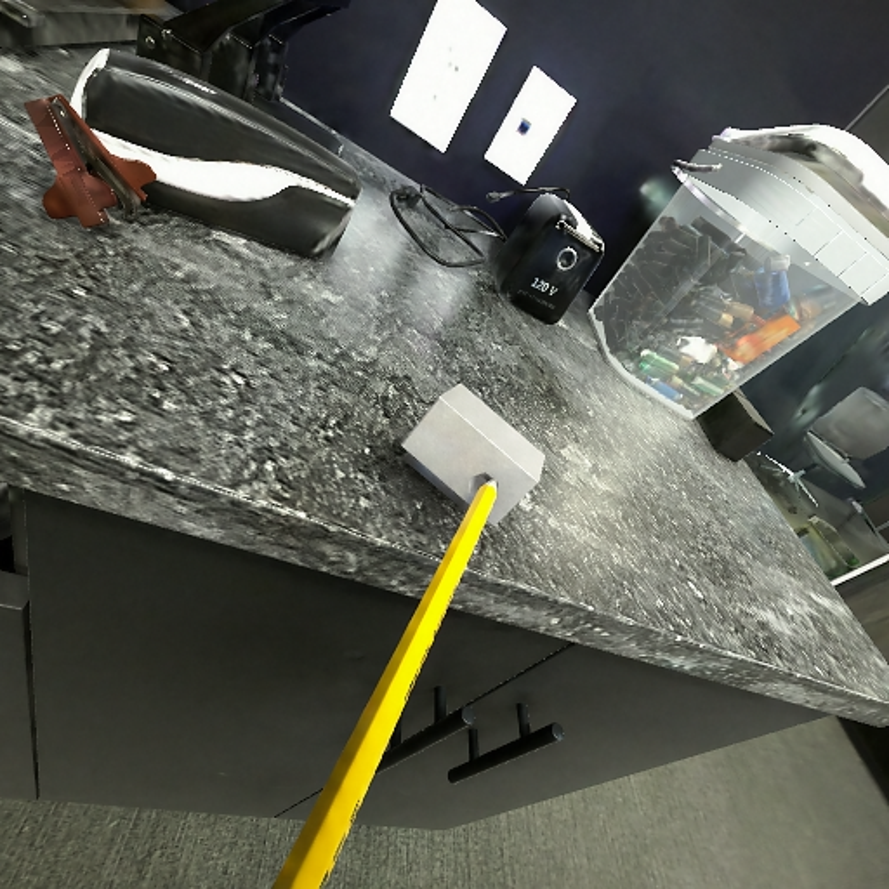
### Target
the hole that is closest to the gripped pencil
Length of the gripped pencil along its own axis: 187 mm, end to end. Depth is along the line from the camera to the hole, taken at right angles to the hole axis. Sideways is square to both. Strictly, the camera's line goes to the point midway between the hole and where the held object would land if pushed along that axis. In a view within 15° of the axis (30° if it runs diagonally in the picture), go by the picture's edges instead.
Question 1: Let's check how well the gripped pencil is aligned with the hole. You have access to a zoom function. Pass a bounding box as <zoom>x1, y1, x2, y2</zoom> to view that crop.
<zoom>400, 410, 580, 590</zoom>
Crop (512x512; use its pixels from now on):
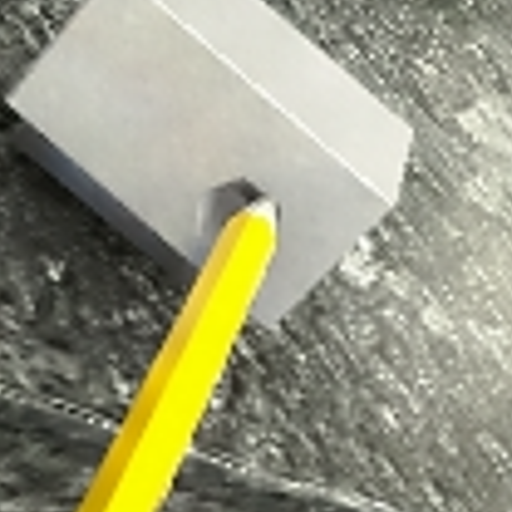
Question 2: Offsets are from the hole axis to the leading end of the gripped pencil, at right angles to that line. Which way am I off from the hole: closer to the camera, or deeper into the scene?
Closer to the camera.
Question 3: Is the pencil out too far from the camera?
No
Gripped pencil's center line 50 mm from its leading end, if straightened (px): (189, 356)
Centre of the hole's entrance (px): (236, 220)
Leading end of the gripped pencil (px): (268, 198)
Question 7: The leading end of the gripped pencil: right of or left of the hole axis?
Right
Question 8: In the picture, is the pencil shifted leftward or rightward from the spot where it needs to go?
It's shifted rightward.
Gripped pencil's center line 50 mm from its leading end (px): (166, 410)
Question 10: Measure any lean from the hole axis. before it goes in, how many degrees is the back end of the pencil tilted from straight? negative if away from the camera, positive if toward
-9°
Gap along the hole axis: 2.0 mm
